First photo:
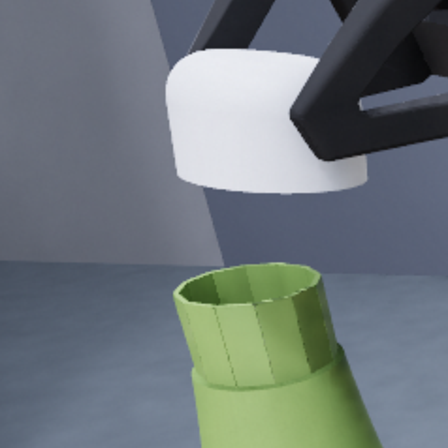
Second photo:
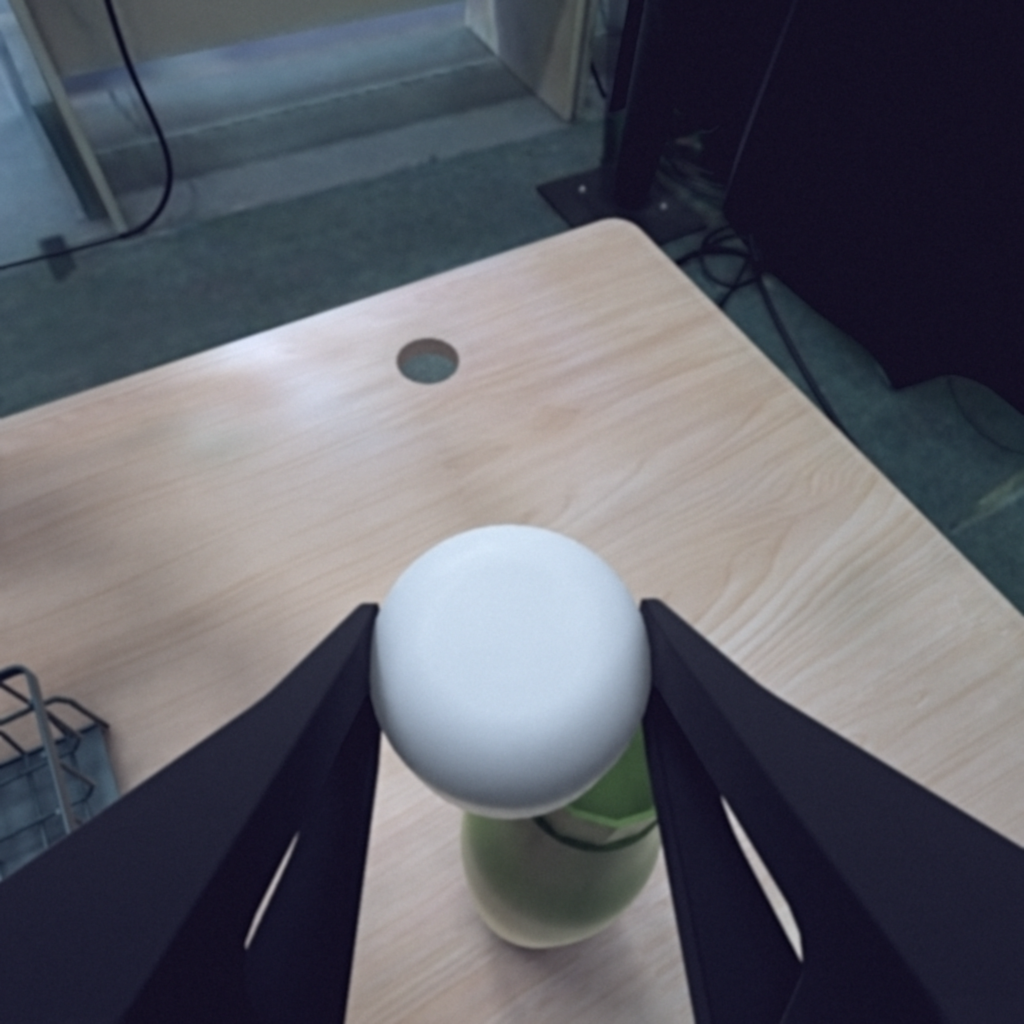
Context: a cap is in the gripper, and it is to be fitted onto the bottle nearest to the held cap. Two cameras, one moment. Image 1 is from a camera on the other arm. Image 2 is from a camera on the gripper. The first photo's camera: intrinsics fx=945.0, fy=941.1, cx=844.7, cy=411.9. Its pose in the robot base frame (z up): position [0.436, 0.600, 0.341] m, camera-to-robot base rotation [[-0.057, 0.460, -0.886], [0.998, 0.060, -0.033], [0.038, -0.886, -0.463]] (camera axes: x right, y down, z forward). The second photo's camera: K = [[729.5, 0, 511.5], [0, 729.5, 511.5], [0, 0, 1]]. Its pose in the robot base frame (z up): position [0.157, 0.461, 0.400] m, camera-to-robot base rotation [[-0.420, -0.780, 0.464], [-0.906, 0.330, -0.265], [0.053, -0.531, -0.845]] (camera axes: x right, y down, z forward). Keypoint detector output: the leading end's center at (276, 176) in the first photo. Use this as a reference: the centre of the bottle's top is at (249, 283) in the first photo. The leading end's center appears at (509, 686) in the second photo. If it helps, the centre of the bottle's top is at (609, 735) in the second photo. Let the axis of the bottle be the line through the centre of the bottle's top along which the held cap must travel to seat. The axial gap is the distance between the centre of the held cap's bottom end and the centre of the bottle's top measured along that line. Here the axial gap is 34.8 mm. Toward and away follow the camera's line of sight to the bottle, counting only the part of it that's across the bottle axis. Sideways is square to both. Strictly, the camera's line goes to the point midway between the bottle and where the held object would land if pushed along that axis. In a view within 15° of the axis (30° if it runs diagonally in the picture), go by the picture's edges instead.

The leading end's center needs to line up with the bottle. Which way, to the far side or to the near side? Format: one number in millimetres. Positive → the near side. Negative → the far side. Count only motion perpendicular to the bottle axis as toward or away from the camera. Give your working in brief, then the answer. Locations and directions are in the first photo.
The first photo: leading end at (276, 176), bottle at (249, 283)
The second photo: leading end at (509, 686), bottle at (609, 735)
Let g be the gap along the axis, d the offset away from the first photo's camera, and s the offset to the right in the first photo
s ≈ 12.9 mm
In the first photo it looks 26.9 mm out along the axis: 0.95 g + 0.31 d - 0.01 s = 26.9
In the second photo it looks -19.0 mm across the axis (right is positive): 1.0 d + 0.08 s = -19.0
Solving: g = 35.0 mm, d = -20.0 mm
Final answer: -20.0
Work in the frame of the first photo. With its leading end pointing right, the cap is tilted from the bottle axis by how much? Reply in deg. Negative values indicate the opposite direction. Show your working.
Leading end at (276, 176)
30 mm back along its center line: (262, 56)
If it were straight, that would be at (247, 57)
The difference has a component of 14.9 px right
At about 4.56 px/mm, that's 14.9 / 4.56 = 3.3 mm
Its back end leans asin(3.3 / 30) = 6° that way, so its leading end points left
Final answer: -6
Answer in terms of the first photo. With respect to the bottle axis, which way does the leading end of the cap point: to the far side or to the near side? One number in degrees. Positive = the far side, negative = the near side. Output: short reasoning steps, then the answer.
If it were straight, the cap would be seen about 77° from end-on
It's seen about 79° from end-on
Its back end leans 79 - 77 = 2° to the far side, so its leading end points to the near side
Final answer: -2
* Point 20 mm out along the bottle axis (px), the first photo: (231, 216)
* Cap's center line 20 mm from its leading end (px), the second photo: (511, 657)
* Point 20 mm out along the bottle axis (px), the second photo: (626, 707)
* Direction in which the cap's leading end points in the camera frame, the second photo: [-0.02, 0.44, 0.90]
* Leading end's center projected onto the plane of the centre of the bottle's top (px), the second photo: (501, 739)
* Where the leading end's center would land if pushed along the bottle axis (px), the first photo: (306, 298)
